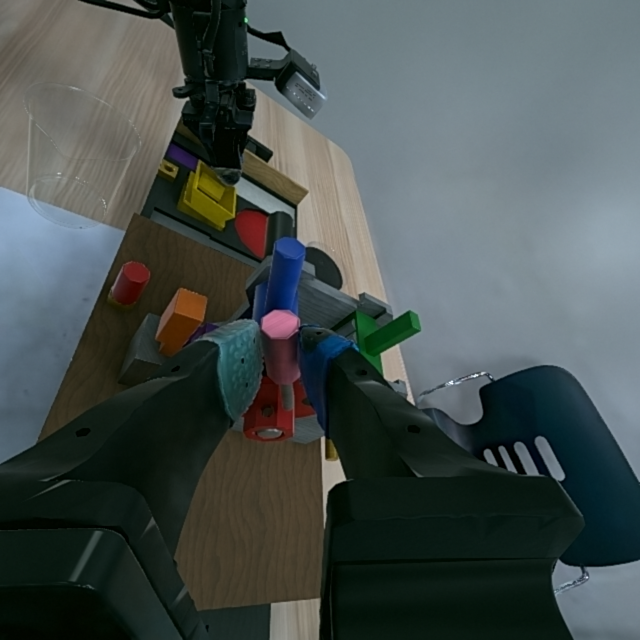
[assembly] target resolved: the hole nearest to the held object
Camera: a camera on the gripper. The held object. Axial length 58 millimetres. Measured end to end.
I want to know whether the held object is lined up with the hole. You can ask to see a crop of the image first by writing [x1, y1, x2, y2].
[220, 340, 330, 450]
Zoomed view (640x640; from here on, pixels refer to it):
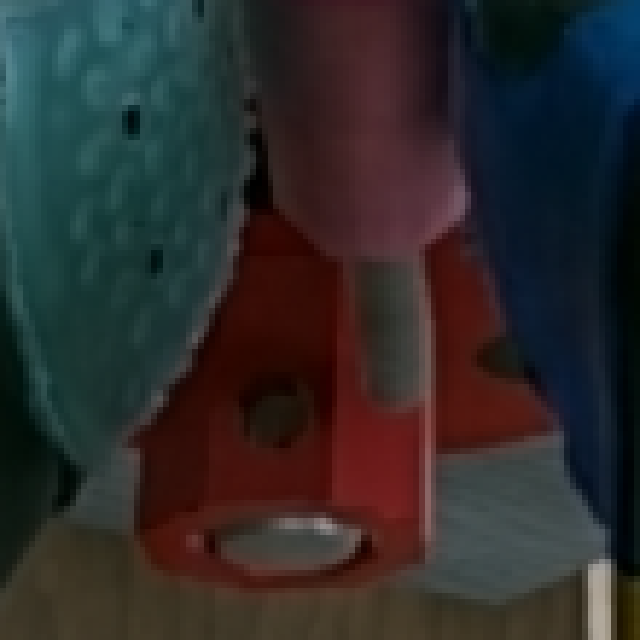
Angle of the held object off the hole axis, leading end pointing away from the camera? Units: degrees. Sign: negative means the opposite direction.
-4
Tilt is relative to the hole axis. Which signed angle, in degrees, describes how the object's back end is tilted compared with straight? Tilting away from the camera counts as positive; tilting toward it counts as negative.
+4°
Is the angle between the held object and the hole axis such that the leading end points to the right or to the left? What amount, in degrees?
2 deg left
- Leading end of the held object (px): (396, 392)
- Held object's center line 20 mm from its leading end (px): (383, 259)
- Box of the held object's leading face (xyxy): [366, 364, 426, 420]
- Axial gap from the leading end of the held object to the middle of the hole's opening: 1.3 mm
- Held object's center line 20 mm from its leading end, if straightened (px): (380, 280)
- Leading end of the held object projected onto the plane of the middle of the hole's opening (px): (397, 398)
